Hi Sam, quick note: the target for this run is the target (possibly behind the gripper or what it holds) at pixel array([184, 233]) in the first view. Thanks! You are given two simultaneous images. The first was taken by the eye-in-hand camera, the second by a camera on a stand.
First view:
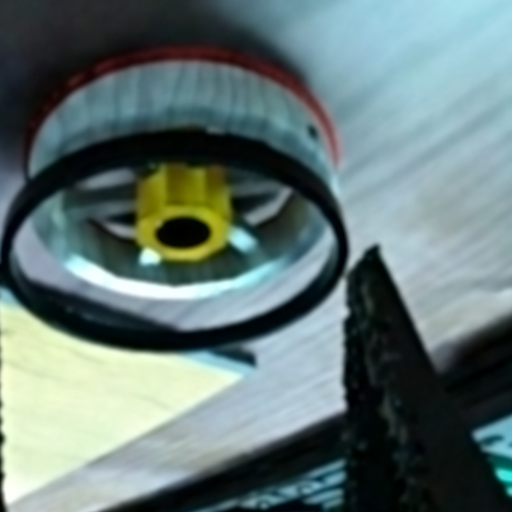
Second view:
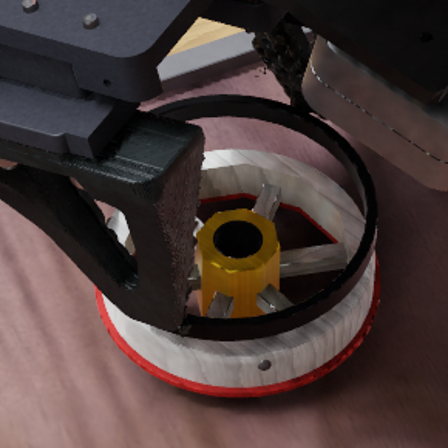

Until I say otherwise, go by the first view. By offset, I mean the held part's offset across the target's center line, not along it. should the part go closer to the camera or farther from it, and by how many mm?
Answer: closer to the camera, 4.3 mm
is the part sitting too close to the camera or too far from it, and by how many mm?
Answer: too far from the camera, 4.3 mm
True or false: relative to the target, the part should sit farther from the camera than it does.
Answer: False
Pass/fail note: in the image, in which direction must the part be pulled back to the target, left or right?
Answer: Right
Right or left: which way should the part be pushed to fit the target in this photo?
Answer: It should be pushed to the right.
